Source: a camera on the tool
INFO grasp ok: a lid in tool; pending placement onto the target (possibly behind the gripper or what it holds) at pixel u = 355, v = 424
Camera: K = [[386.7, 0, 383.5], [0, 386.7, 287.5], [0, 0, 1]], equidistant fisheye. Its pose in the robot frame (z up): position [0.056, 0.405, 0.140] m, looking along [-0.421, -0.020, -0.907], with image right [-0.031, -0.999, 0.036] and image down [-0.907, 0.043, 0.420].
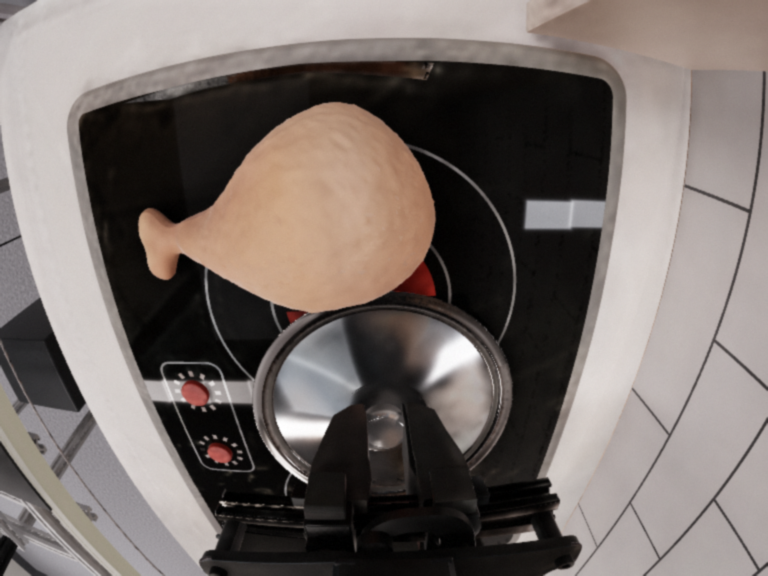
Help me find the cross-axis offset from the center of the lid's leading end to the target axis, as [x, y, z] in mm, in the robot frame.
[-12.3, 12.0, 0.0]
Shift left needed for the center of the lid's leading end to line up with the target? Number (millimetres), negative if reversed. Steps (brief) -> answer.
Leading end at (384, 411), target at (355, 424)
Gap along the axis ≈ 5.9 mm
Pushed straight on, it lands at (383, 401)
Its miss has a component of 28.4 px right
Scale that way ≈ 2.49 px/mm
Offset = 28.4 / 2.49 = 11.4 mm
Final answer: 11.4
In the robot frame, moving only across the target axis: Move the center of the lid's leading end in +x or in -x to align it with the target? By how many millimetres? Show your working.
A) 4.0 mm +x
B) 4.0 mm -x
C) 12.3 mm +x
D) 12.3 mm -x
Move right ≈ -11.4 mm, along [-0.05, -1.00, 0.00]
Move away from the camera ≈ 12.9 mm, along [-1.00, 0.05, 0.00]
x: -11.4 × -0.05 + 12.9 × -1.0 = -12.3 mm
Final answer: D
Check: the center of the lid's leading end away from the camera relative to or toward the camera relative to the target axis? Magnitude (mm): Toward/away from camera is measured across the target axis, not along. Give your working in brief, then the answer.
Leading end at (384, 411), target at (355, 424)
Gap along the axis ≈ 5.9 mm
Pushed straight on, it lands at (383, 401)
Its miss has a component of 22.9 px toward the camera
Scale that way ≈ 1.78 px/mm
Offset = 22.9 / 1.78 = 12.9 mm
Final answer: toward, 12.9 mm
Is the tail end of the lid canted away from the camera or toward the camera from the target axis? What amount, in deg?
toward, 6 deg
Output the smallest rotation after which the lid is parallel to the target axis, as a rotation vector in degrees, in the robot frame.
[-1, -6, 0]
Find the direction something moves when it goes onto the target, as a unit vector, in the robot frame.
[0.00, 0.00, -1.00]
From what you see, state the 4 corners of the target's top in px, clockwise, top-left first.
(75, 114), (614, 80), (509, 545), (237, 553)
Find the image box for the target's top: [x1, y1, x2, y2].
[75, 80, 614, 553]
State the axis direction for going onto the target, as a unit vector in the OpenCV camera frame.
[-0.04, -0.42, 0.91]
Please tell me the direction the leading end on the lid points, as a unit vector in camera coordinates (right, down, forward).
[-0.05, -0.32, 0.94]
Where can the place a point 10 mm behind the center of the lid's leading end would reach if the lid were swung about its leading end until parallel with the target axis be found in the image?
(385, 430)
